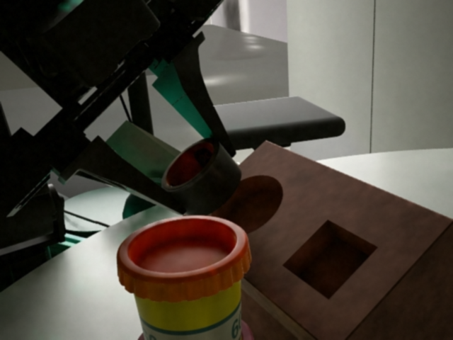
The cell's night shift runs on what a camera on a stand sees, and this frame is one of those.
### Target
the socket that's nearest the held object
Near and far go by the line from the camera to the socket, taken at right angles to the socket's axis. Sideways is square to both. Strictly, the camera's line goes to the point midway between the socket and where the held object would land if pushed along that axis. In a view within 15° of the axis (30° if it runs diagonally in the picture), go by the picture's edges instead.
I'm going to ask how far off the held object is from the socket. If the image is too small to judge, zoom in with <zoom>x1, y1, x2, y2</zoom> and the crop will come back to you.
<zoom>140, 110, 320, 290</zoom>
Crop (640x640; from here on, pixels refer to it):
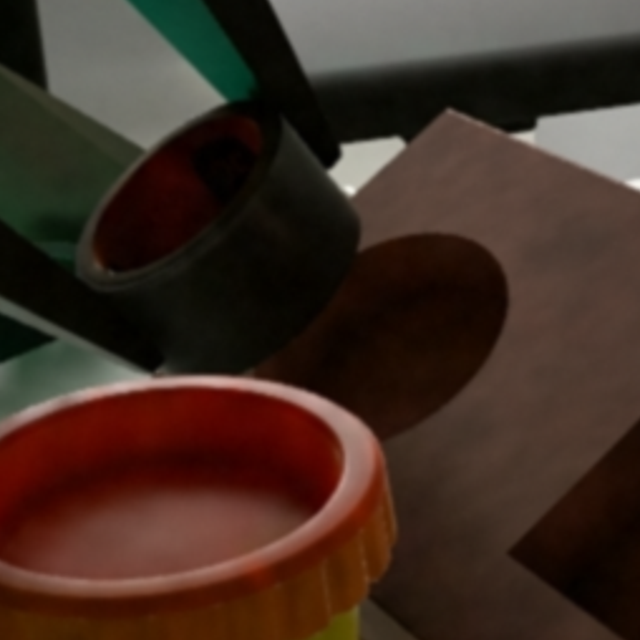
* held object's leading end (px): [258, 287]
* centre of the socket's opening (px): [377, 337]
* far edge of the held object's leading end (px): [228, 237]
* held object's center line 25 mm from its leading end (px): [175, 194]
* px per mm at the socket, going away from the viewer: 3.4
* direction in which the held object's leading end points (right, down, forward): [0.57, 0.67, 0.47]
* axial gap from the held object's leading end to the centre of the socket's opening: 13 mm
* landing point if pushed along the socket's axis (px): [291, 336]
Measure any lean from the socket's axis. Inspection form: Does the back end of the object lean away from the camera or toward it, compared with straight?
The back end leans 6° away from the camera.
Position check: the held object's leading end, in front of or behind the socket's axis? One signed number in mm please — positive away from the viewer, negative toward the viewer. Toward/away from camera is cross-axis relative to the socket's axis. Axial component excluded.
+15
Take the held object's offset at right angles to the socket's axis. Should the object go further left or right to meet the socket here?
right
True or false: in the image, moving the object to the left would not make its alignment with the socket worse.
False
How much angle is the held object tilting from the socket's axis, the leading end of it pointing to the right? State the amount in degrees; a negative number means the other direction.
+6
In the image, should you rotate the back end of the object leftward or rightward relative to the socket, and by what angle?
Rightward, 6°
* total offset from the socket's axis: 20 mm
